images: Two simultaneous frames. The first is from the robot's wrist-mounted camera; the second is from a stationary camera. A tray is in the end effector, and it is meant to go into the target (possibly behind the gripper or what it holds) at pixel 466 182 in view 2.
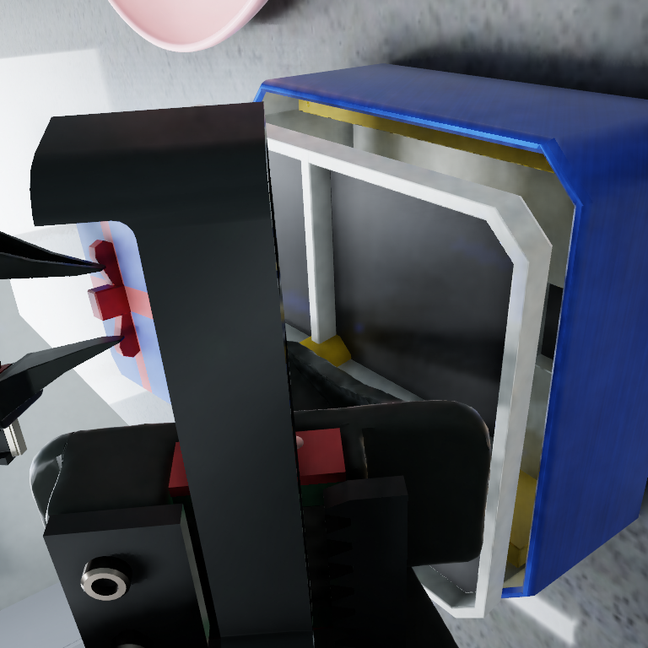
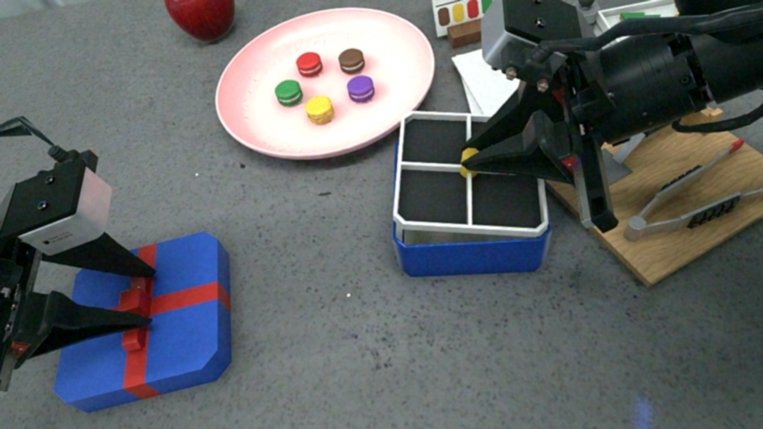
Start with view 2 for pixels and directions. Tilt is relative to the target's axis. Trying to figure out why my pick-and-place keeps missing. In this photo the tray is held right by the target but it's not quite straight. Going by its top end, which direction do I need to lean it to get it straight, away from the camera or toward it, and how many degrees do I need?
Away from the camera, 3°
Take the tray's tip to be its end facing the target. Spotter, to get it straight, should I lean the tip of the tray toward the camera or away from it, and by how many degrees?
Toward the camera, 3°
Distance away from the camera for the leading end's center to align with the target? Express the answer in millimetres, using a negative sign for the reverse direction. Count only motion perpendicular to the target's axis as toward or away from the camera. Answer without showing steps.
+0.7
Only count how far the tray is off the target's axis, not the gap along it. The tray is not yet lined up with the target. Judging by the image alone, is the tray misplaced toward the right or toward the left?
Toward the right
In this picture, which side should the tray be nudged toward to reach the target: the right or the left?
It should be nudged toward the left.
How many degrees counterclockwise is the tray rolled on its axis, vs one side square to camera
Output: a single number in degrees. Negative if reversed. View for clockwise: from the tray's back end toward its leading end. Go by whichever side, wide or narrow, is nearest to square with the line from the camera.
+9
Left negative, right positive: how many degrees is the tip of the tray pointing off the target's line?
-7°
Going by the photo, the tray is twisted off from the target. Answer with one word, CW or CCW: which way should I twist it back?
CCW
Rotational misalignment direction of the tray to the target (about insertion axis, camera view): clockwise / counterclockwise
clockwise
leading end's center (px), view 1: (341, 348)
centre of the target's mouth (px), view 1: (372, 329)
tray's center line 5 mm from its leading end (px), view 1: (327, 356)
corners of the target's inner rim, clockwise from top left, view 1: (247, 85), (581, 160), (518, 615), (273, 410)
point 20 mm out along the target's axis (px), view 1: (311, 353)
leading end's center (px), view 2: (468, 173)
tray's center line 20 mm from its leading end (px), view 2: (471, 157)
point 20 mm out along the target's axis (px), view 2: (465, 165)
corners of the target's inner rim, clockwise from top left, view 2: (396, 137), (529, 126), (550, 237), (394, 245)
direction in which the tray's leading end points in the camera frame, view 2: [0.03, 0.54, 0.84]
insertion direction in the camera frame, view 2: [0.15, 0.58, 0.80]
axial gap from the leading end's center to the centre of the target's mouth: 11.8 mm
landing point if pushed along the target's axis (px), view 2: (468, 183)
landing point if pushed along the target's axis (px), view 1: (376, 334)
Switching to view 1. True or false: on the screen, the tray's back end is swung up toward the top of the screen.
False
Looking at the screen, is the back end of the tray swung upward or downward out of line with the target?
downward
